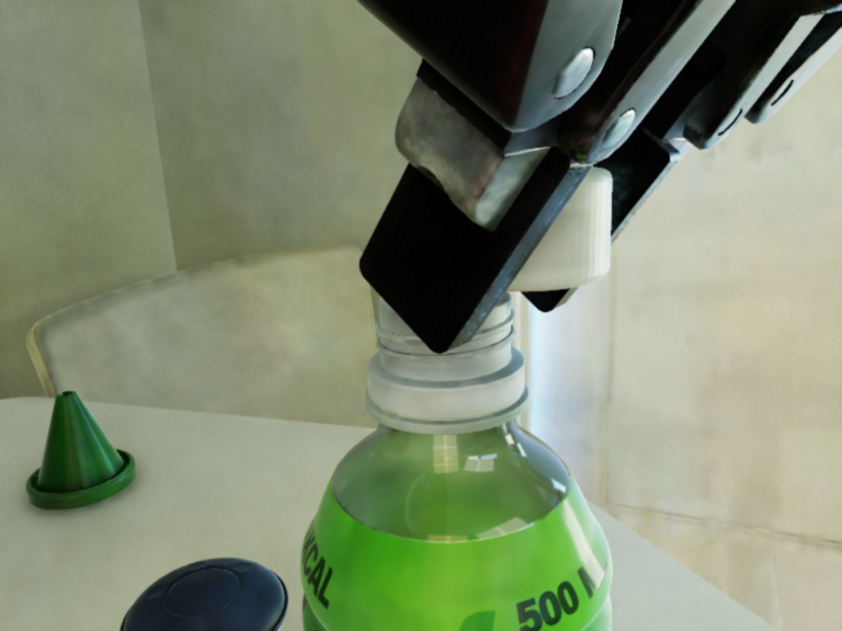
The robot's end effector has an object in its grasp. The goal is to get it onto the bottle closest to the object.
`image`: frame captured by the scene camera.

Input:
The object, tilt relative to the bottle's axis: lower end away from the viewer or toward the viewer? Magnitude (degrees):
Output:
toward, 1°

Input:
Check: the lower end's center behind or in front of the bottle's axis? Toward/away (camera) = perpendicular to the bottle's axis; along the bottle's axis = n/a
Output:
in front

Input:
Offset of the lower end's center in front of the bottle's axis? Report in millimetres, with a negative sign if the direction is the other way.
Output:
11.9

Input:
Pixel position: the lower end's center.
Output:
[518, 273]

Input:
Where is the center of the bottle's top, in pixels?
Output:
[444, 296]

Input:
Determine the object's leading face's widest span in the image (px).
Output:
178 px

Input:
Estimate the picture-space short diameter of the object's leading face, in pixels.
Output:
37 px

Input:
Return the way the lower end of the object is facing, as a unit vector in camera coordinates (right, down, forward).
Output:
[0.03, 0.96, 0.26]

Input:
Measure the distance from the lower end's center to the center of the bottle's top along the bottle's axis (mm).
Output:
6.8 mm

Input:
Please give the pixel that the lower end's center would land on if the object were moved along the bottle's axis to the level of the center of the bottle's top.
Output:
[518, 311]
